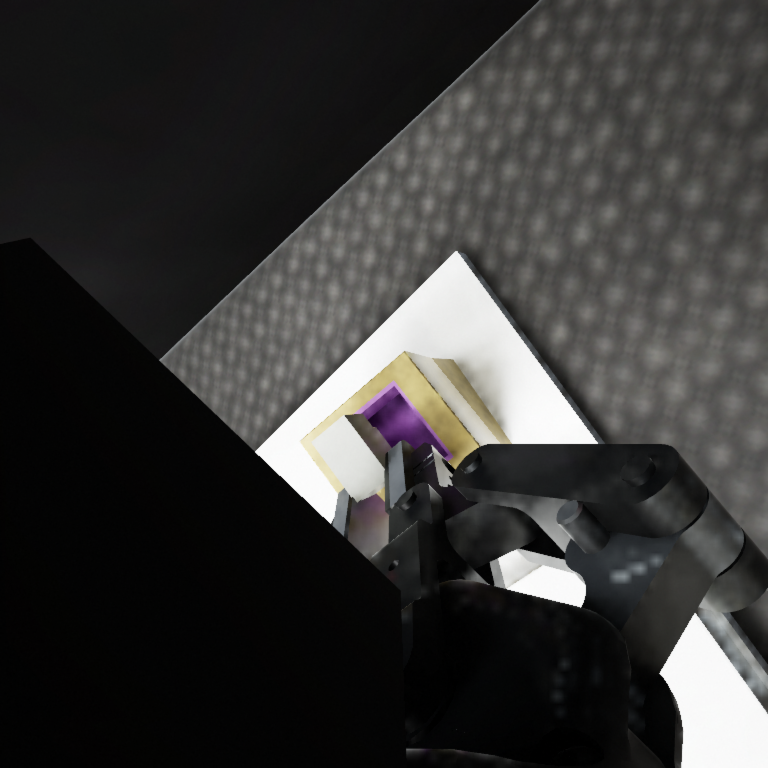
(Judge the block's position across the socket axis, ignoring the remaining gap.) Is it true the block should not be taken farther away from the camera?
Yes

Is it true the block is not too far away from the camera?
No

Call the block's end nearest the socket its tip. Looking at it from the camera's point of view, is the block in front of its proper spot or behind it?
behind

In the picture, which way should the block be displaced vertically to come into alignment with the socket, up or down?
Up

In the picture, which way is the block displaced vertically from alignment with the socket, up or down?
Down

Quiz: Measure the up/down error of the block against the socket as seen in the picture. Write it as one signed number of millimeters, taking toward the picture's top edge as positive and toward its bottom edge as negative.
-2.6 mm
